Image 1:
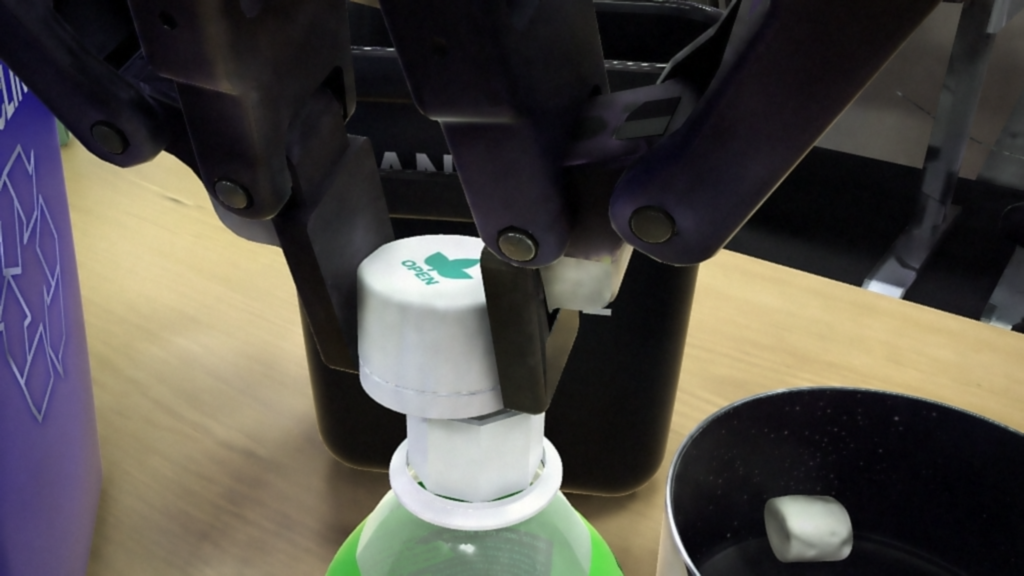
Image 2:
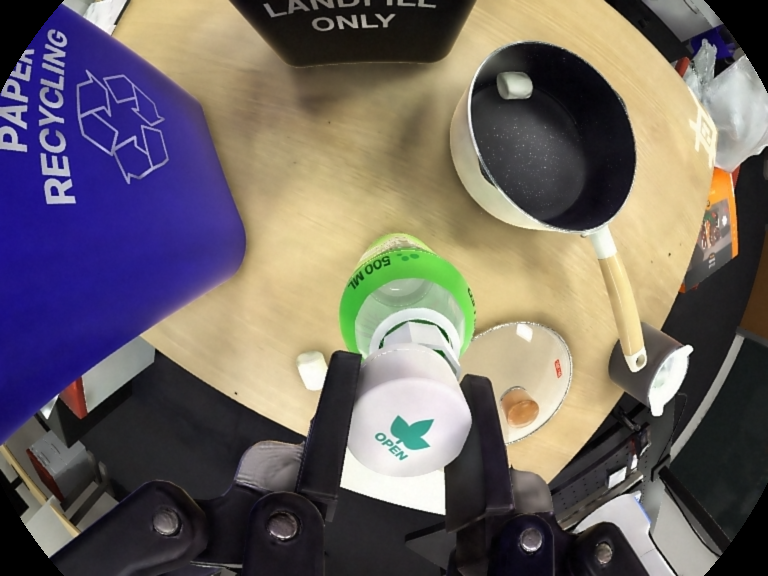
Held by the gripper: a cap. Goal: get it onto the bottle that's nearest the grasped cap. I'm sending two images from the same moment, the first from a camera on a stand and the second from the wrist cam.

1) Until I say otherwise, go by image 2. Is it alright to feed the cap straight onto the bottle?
Not yet. Tilt the cap's tail end 3.2° away from the viewer, pivoting on its leading end. Move the cap 5.4 mm to the right and 1.3 mm toward the viewer. Then slide it straight on.

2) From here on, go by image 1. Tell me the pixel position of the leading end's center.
(445, 374)

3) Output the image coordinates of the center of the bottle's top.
(476, 383)

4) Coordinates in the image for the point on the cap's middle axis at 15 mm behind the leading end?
(446, 296)

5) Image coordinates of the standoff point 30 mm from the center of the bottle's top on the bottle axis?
(476, 230)

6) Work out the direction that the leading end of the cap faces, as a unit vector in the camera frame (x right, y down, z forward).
[-0.04, 0.91, 0.42]

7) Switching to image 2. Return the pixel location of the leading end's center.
(403, 391)

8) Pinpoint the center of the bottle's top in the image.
(420, 379)

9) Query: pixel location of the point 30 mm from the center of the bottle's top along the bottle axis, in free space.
(434, 450)

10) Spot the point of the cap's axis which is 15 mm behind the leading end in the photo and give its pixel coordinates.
(407, 420)

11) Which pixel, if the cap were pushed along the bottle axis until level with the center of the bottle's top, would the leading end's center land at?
(403, 385)

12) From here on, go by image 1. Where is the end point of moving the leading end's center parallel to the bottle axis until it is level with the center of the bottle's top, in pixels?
(445, 387)

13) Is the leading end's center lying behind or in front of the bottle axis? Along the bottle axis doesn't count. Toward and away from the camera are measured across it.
In front

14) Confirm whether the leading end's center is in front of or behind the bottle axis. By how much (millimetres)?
In front, 1.1 mm
